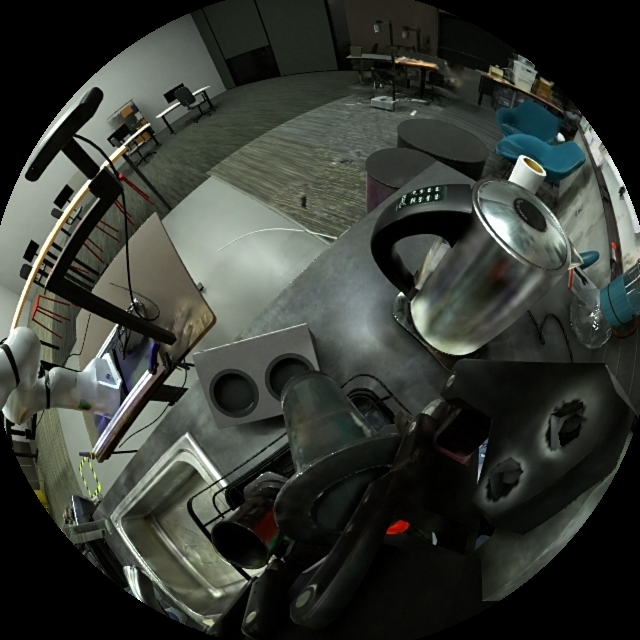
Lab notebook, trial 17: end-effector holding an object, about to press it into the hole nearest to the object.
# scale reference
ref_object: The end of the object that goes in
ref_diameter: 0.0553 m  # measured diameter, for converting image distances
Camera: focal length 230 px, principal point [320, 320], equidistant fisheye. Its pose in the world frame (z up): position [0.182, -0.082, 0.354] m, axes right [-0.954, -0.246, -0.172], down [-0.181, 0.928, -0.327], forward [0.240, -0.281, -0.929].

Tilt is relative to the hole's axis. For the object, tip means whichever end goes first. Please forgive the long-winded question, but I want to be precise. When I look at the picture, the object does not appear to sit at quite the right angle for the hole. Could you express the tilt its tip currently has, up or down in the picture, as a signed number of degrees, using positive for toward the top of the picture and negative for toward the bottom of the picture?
+7°

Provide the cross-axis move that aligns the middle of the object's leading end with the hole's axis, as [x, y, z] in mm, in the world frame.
[11.2, 8.6, 2.8]

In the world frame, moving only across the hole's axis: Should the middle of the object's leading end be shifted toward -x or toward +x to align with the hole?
+x

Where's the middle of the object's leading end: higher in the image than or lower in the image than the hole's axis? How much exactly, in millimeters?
Higher, 5.0 mm

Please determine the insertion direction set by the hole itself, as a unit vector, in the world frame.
[0.40, -0.24, -0.88]

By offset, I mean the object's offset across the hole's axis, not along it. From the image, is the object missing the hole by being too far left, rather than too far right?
No

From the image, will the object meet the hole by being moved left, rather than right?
Yes

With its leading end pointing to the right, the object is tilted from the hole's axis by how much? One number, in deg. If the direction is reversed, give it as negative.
-3

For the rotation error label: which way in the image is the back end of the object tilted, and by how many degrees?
Right, 3°
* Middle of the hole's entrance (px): [290, 379]
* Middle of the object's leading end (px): [310, 398]
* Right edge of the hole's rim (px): [312, 378]
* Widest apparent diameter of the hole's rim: 43 px
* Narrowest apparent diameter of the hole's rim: 42 px
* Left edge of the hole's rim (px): [269, 379]
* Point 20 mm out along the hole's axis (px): [291, 383]

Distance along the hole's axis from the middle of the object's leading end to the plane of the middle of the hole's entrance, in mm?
Hard to tell from this far: probably 73 to 104 mm. A closer look would settle it.
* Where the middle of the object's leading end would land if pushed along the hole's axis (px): [301, 375]
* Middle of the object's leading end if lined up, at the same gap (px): [296, 404]
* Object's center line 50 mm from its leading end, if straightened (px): [320, 421]
